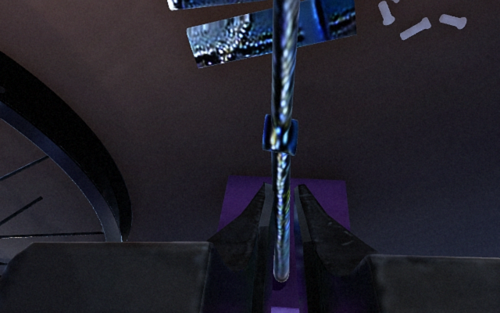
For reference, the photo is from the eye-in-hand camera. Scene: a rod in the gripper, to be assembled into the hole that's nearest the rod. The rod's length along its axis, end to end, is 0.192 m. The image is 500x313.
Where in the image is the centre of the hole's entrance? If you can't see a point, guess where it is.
(275, 279)

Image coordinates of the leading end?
(281, 273)

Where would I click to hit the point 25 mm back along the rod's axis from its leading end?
(282, 246)

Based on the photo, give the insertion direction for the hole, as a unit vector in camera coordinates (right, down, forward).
[0.05, 0.72, 0.69]

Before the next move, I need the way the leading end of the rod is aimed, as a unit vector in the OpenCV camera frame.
[0.04, 0.71, 0.70]

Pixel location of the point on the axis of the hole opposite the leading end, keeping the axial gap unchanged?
(275, 276)

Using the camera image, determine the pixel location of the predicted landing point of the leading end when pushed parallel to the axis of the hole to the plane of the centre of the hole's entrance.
(281, 276)

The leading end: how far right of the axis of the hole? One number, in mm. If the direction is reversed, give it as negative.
3

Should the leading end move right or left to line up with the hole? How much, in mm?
Left, 3 mm

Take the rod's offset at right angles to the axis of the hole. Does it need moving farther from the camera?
No.

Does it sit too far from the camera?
Yes.

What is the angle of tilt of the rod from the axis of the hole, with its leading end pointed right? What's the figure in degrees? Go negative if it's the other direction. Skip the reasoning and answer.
-1

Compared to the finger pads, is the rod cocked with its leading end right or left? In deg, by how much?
Left, 1°
